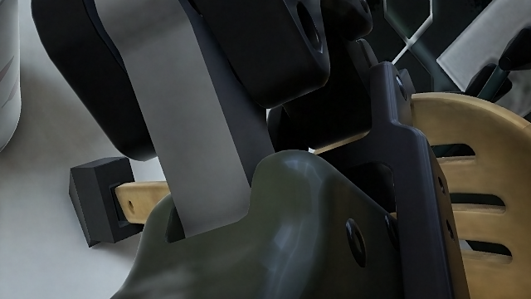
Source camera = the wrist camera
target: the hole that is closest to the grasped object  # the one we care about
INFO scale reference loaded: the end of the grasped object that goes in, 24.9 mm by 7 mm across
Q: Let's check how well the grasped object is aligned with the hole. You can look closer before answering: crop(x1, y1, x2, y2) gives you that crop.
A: crop(70, 130, 200, 260)
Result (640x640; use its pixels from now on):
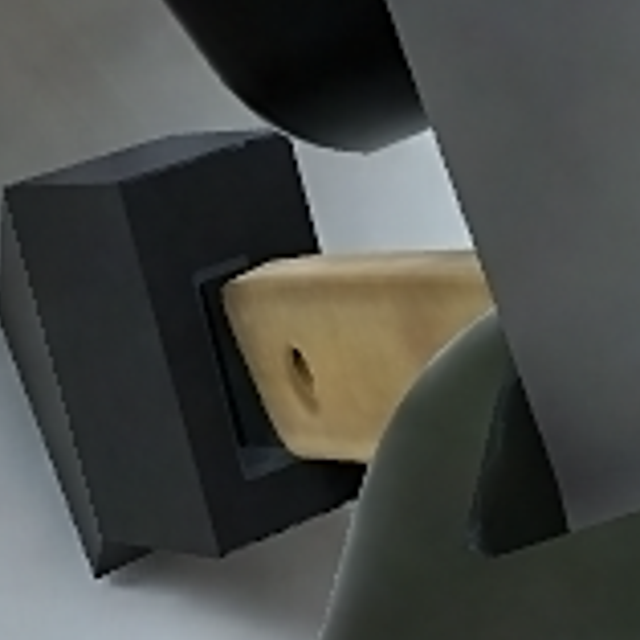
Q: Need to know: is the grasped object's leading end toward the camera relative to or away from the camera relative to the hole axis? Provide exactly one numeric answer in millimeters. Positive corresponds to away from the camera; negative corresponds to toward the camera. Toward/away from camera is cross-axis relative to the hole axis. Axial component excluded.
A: 0.3
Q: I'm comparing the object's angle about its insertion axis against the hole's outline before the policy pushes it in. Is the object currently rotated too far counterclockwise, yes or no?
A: Yes.
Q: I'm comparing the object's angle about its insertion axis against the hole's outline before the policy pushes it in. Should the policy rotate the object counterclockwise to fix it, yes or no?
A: No.
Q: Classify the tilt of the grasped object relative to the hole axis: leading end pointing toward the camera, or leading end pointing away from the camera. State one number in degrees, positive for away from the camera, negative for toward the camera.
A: 11
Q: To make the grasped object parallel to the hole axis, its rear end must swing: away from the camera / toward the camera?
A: Away
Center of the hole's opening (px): (245, 368)
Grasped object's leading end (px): (270, 361)
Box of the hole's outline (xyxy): [194, 266, 295, 470]
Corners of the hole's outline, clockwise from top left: (194, 284), (245, 266), (295, 449), (245, 470)
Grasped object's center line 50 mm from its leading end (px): (405, 362)
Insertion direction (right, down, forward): [-0.68, 0.04, 0.73]
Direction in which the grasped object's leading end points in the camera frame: [-0.52, 0.08, 0.85]
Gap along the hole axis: 6.0 mm
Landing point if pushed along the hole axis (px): (248, 360)
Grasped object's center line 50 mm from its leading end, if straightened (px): (480, 373)
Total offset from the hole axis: 1.1 mm
